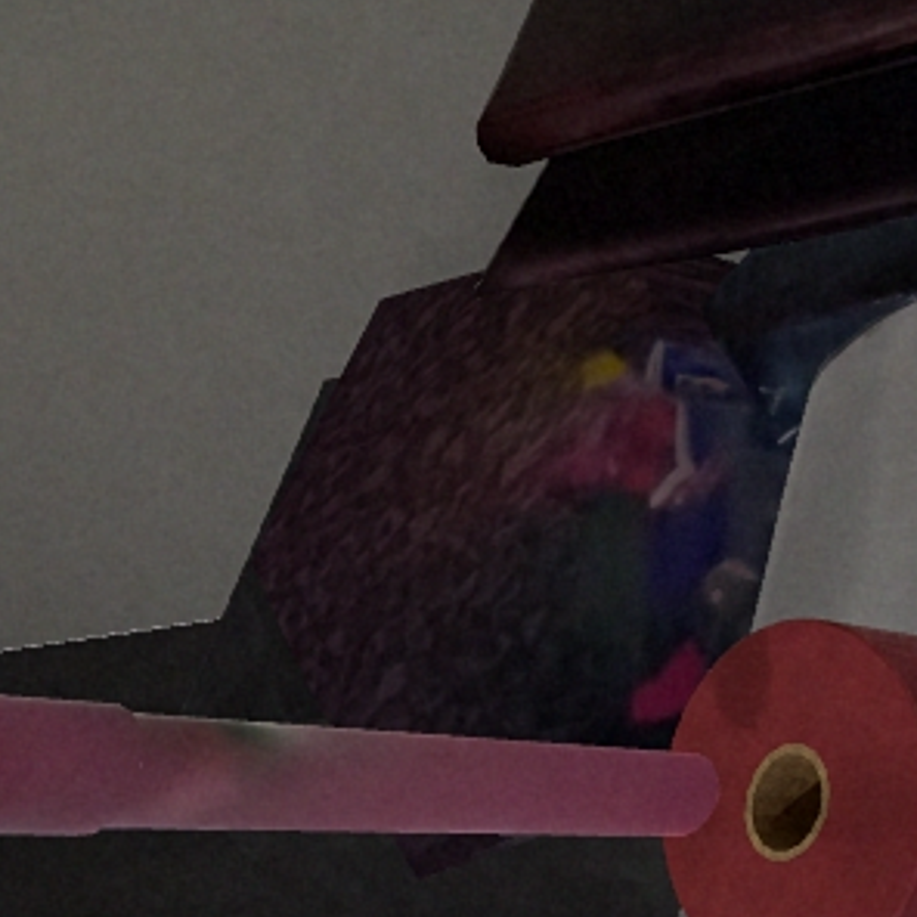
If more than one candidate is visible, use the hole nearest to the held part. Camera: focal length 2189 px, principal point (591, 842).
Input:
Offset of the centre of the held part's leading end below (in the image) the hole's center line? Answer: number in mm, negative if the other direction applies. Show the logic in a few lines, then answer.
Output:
Leading end at (699, 794), hole at (786, 802)
Gap along the axis ≈ 14.8 mm
Pushed straight in, it lands at (776, 800)
Its miss has a component of 1.1 px toward the top of the picture
Scale that way ≈ 7.28 px/mm
Offset = 1.1 / 7.28 = 0.2 mm
So: -0.2
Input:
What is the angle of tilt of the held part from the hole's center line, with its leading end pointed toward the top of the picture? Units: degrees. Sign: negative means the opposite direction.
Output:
+1
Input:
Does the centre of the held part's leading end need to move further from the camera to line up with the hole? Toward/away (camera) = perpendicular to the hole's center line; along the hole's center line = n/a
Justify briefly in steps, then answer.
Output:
Leading end at (699, 794), hole at (786, 802)
Gap along the axis ≈ 14.8 mm
Pushed straight in, it lands at (776, 800)
Its miss has a component of 9.6 px further from the camera
Scale that way ≈ 5.26 px/mm
Offset = 9.6 / 5.26 = 1.8 mm
So: no
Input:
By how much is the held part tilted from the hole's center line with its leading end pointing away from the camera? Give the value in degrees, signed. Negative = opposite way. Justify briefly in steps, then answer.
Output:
If it were straight, the held part would be seen about 46° from end-on
It's seen about 34° from end-on
Its rear end leans 46 - 34 = 12° nearer to the camera, so its leading end points further from the camera
So: +12
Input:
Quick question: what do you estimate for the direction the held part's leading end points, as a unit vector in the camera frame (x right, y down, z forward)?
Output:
[0.60, 0.01, 0.80]
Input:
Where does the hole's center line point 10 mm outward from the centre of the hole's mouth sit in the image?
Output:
(734, 798)
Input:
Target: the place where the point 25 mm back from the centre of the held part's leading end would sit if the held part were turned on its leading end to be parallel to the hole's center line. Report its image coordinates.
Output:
(556, 781)
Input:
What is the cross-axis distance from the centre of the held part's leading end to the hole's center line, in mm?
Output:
1.8
